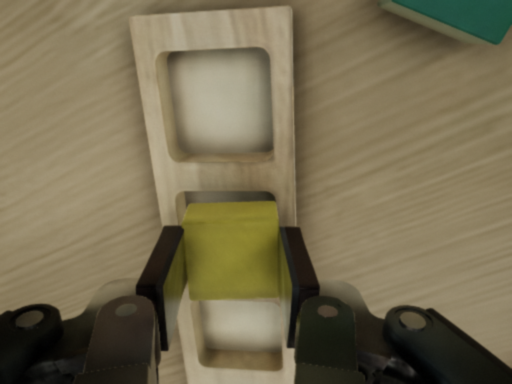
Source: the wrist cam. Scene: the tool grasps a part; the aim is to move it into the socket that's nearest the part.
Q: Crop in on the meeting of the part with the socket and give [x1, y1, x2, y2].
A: [130, 130, 350, 350]
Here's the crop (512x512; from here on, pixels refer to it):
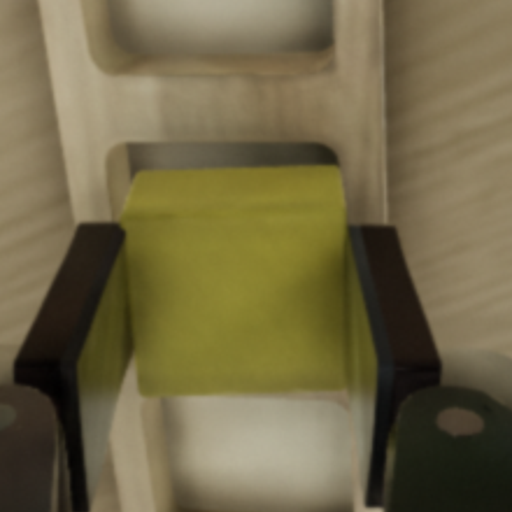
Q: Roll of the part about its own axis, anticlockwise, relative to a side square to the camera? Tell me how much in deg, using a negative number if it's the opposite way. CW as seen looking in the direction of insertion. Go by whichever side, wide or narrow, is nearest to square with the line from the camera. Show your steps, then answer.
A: Across its leading end, its midline runs from (144, 257) to (340, 250)
Square to the camera, that would run from (143, 246) to (339, 260)
So it's rolled about 7° anticlockwise
So: 7
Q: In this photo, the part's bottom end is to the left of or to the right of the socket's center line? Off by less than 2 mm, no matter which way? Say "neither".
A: Right
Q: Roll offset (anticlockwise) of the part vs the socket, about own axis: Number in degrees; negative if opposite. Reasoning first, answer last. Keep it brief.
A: Across its leading end, its midline runs from (144, 257) to (340, 250)
Matched to the socket, that would run from (144, 259) to (340, 248)
So it's rolled about 1° clockwise
So: -1
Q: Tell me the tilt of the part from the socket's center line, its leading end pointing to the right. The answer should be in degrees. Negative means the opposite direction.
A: -7
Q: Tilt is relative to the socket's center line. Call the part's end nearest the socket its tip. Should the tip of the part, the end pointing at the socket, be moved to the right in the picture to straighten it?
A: Yes
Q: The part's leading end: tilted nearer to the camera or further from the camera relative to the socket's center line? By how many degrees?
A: 4° further
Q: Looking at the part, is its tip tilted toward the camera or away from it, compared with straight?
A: away
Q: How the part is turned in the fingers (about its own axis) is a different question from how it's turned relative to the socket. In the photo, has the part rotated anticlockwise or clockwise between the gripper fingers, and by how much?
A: It has rotated 3° anticlockwise between the fingers.
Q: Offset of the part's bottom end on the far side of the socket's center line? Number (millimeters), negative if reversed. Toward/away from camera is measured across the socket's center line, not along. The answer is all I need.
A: -4.6
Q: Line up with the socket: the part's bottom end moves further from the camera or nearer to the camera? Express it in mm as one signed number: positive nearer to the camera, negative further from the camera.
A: -4.6
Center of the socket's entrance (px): (228, 248)
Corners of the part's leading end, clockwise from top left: (135, 168), (339, 162), (341, 332), (152, 338)
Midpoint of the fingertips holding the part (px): (239, 271)
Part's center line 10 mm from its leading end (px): (239, 285)
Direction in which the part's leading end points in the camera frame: [-0.02, -0.36, 0.93]
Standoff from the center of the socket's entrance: 7.5 mm
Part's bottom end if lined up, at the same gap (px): (219, 271)
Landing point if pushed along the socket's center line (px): (250, 232)
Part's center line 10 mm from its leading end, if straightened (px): (230, 286)
